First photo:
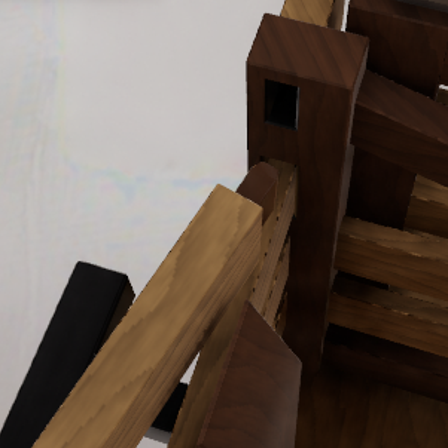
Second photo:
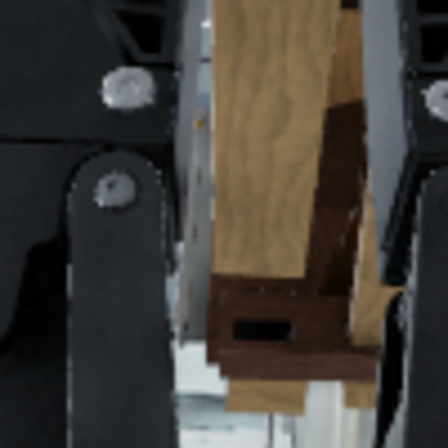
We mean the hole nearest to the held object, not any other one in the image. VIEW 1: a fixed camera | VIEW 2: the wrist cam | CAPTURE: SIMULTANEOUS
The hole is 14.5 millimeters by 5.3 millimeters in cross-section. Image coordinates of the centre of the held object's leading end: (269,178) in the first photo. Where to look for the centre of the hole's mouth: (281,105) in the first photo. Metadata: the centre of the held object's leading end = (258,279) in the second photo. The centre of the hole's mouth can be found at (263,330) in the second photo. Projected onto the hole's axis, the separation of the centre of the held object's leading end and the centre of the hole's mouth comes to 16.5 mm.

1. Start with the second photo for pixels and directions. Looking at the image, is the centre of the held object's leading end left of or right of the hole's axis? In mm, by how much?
2 mm left

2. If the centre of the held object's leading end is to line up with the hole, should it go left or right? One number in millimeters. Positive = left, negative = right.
-2

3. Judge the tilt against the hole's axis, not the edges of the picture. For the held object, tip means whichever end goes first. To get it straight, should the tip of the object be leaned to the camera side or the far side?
Lean it 14° to the camera side.

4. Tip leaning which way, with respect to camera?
Away from the camera.

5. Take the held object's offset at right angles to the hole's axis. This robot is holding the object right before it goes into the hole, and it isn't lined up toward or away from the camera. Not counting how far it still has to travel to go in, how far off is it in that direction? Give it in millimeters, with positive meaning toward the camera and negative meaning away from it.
-3 mm

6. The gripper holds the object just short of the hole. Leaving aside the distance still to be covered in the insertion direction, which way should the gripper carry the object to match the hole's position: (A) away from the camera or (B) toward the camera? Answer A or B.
B
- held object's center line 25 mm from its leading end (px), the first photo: (194,289)
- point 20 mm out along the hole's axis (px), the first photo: (249,196)
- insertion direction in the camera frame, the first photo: [0.33, -0.81, 0.49]
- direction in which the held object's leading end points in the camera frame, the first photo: [0.55, -0.73, 0.42]
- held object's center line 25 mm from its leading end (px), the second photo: (261,229)
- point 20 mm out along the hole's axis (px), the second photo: (266,278)
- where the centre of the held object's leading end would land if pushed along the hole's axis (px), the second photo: (256,321)
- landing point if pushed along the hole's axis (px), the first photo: (295,104)

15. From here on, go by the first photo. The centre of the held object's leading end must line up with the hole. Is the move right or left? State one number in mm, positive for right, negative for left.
-2

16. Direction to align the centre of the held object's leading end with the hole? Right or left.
left
